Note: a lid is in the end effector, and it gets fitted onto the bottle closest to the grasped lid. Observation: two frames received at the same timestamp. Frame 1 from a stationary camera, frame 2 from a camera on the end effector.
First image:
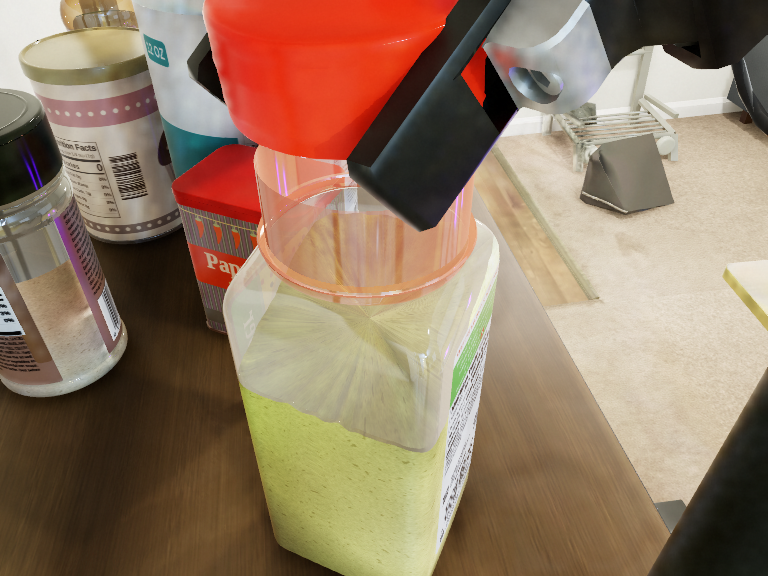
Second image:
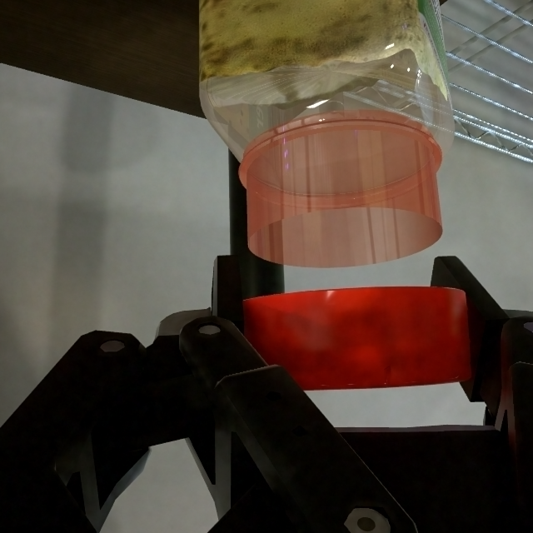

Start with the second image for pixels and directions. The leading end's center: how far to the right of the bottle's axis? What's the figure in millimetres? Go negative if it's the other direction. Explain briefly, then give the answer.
Leading end at x=347, y=299, bottle at x=339, y=174
Gap along the axis ≈ 33.3 mm
Pushed straight on, it lands at x=338, y=174
Its miss has a component of 0.1 px to the left
Scale that way ≈ 3.89 px/mm
Offset = 0.1 / 3.89 = 0.0 mm
=> 0.0
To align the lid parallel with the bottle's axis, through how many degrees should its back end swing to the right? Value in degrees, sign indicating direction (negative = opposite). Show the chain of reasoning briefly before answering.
Leading end at x=347, y=299
20 mm back along its center line: x=352, y=382
If it were straight, that would be at x=353, y=382
The difference has a component of 0.6 px to the left
At about 4.24 px/mm, that's 0.6 / 4.24 = 0.1 mm
Its back end leans asin(0.1 / 20) = 0° that way
=> 0
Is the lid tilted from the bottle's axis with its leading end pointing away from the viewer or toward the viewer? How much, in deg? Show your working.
If it were straight, the lid would be seen about 78° from end-on
It's seen about 85° from end-on
Its back end leans 85 - 78 = 7° away from the viewer, so its leading end points toward the viewer
=> toward, 7 deg
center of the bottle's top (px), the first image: x=367, y=222
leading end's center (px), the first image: x=364, y=85
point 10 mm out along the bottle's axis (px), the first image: x=366, y=185
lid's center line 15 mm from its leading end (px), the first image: x=355, y=9
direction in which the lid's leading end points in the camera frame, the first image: [0.09, 0.71, 0.70]
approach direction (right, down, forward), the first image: [0.00, 0.77, 0.64]
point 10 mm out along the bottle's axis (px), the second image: x=341, y=210
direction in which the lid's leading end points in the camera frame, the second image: [-0.04, -0.99, 0.15]
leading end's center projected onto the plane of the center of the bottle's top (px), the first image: x=367, y=222
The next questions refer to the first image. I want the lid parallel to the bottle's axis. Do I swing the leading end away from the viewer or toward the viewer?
toward
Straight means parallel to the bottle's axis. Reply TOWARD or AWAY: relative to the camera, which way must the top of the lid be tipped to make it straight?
AWAY
